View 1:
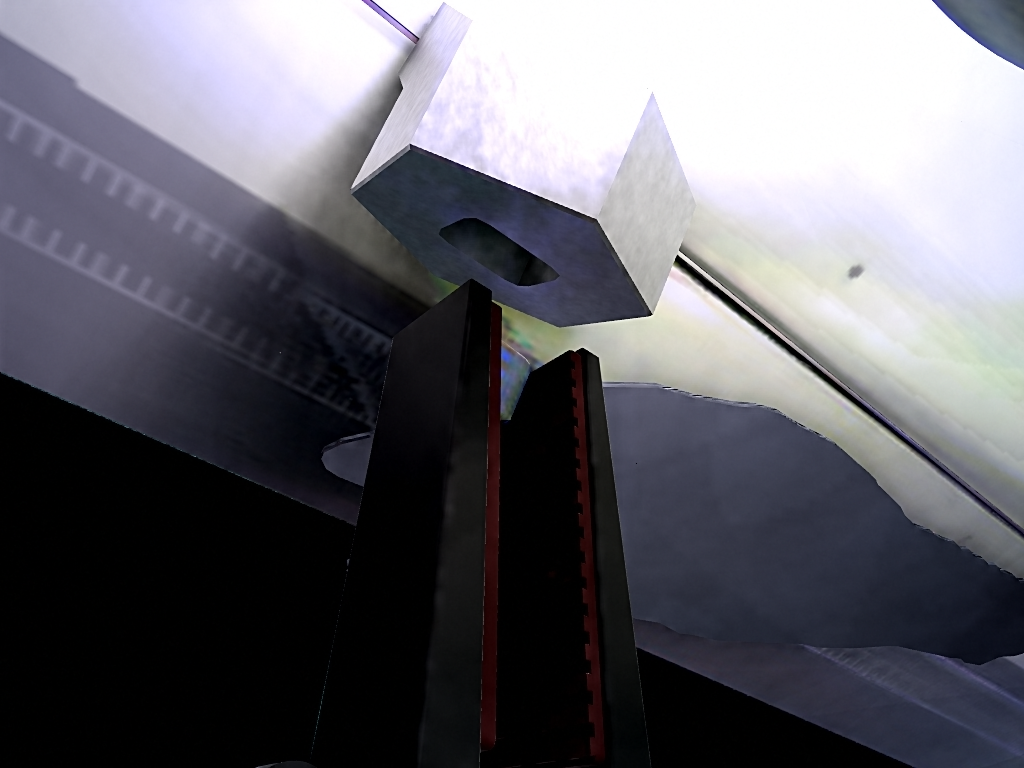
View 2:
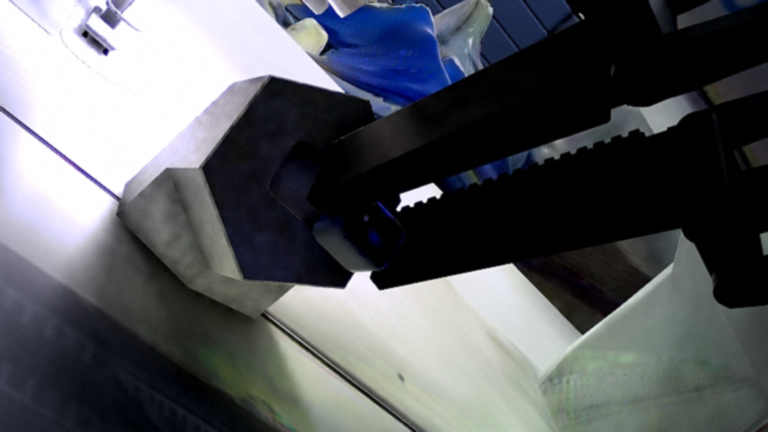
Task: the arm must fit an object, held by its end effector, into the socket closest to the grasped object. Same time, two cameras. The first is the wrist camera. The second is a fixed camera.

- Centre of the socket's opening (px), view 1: x=498, y=254
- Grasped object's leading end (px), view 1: x=487, y=345
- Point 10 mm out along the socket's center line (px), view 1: x=476, y=301
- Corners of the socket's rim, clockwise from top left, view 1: x=432, y=232, x=473, y=213, x=566, y=277, x=518, y=288
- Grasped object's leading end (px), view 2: x=343, y=234
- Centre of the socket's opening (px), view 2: x=309, y=186
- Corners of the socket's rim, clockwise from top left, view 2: x=300, y=134, x=353, y=184, x=318, y=236, x=262, y=187
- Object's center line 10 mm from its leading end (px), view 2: x=365, y=231
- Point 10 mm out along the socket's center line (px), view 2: x=328, y=186
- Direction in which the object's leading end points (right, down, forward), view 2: [-0.59, 0.10, 0.80]
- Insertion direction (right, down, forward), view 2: [-0.56, -0.05, 0.83]
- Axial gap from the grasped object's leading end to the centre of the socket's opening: 14 mm
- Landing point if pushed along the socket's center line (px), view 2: x=316, y=230
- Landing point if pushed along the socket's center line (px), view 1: x=514, y=284

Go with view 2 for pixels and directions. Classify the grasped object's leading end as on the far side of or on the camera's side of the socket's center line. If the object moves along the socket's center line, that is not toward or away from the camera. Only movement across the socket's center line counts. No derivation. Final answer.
Far side

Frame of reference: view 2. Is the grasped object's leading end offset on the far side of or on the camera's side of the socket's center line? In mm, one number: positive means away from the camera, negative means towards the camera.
3

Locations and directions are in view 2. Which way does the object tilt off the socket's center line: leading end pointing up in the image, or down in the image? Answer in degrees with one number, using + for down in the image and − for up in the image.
9.0

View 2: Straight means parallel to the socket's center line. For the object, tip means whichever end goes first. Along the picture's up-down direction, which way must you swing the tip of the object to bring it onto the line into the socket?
Upward

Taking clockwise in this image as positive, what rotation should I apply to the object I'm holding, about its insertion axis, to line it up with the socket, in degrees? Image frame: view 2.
-4.9°

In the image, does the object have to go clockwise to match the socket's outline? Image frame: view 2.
No.

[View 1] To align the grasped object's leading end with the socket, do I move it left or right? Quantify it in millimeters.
Left, 5 mm

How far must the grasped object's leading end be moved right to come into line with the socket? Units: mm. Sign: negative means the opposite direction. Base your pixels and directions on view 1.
-5
